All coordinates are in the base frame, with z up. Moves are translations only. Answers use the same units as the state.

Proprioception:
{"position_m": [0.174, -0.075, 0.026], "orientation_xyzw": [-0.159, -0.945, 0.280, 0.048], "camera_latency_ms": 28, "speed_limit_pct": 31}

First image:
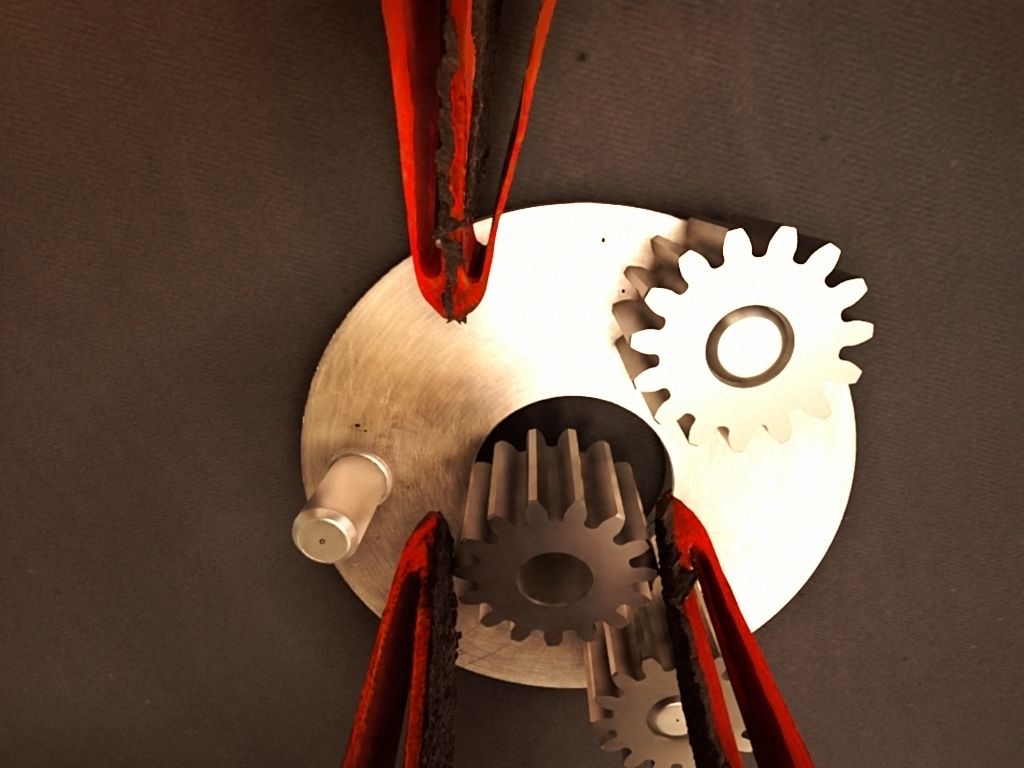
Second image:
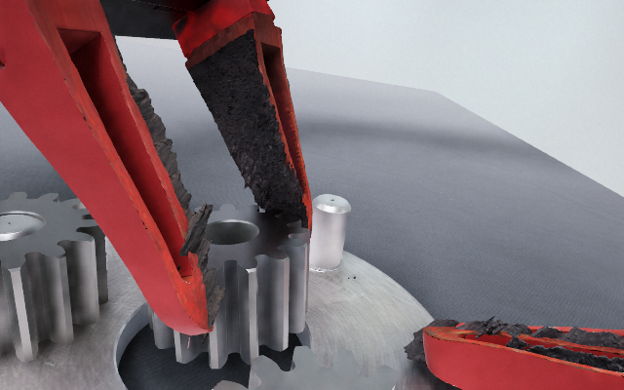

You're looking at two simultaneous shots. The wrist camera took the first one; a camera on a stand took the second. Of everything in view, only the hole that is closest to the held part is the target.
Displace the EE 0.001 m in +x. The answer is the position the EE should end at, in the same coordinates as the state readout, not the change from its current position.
[0.175, -0.075, 0.026]
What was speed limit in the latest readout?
31%
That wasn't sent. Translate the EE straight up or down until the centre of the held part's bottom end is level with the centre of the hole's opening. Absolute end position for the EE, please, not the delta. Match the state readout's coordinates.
[0.174, -0.075, 0.022]
